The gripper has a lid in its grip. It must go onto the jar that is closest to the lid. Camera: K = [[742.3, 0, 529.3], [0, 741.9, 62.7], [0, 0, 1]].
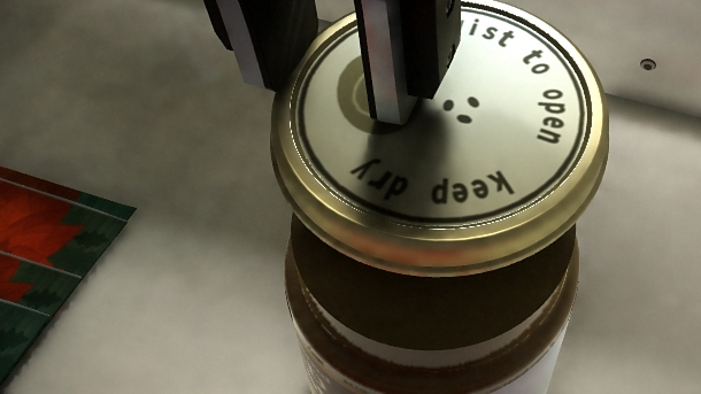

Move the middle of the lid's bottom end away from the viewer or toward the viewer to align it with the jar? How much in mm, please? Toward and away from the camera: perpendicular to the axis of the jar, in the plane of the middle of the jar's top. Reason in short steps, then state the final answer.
Leading end at (444, 126), jar at (437, 212)
Gap along the axis ≈ 22.8 mm
Pushed straight on, it lands at (442, 185)
Its miss has a component of 26.7 px away from the viewer
Scale that way ≈ 3.52 px/mm
Offset = 26.7 / 3.52 = 7.6 mm
Answer: 7.6 mm toward

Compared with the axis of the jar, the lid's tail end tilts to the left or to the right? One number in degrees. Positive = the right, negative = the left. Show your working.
Leading end at (444, 126)
10 mm back along its center line: (444, 96)
If it were straight, that would be at (445, 96)
The difference has a component of 0.5 px to the left
At about 4.75 px/mm, that's 0.5 / 4.75 = 0.1 mm
Its tail end leans asin(0.1 / 10) = 1° that way, so its leading end points to the right
Answer: -1

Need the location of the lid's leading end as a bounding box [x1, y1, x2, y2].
[271, 15, 607, 277]

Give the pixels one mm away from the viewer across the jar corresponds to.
3.6

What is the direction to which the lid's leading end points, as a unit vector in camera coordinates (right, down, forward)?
[-0.10, 0.69, 0.71]

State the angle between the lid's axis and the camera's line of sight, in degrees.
39

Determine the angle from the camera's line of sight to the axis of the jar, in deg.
33

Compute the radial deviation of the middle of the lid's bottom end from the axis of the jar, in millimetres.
7.6
